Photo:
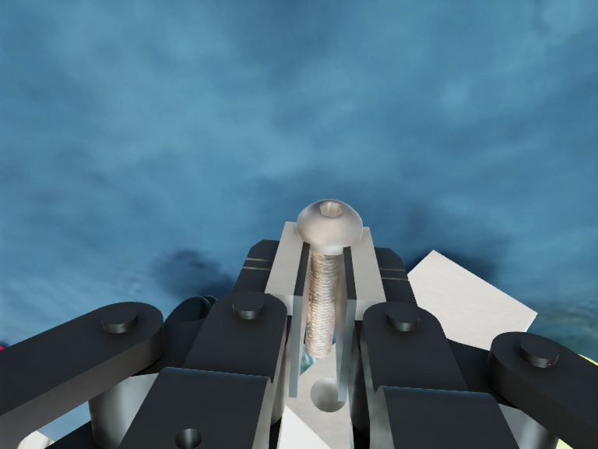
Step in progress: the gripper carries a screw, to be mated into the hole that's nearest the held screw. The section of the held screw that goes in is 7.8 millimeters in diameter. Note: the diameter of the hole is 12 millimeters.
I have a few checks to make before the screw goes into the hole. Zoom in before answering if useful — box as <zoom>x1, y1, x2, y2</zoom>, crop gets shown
<zoom>230, 250, 410, 430</zoom>
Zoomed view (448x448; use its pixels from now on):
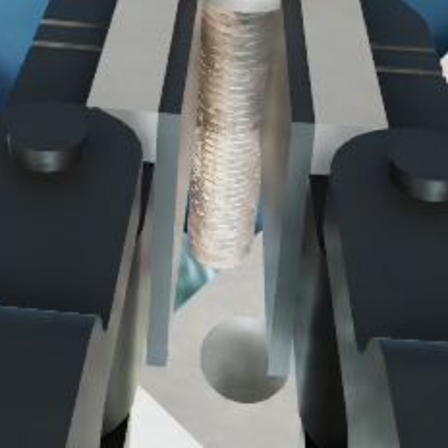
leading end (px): [219, 244]
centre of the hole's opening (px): [245, 358]
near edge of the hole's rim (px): [239, 403]
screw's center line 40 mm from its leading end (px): [240, 13]
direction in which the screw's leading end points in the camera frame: [-0.02, 0.73, 0.69]
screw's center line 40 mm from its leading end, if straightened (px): [244, 16]
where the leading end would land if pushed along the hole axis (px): [208, 341]
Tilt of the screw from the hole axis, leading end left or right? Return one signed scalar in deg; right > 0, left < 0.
1
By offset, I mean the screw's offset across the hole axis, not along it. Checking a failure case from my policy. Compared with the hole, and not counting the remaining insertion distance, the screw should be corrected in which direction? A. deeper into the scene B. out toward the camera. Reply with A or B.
B
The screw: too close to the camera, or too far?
Too far
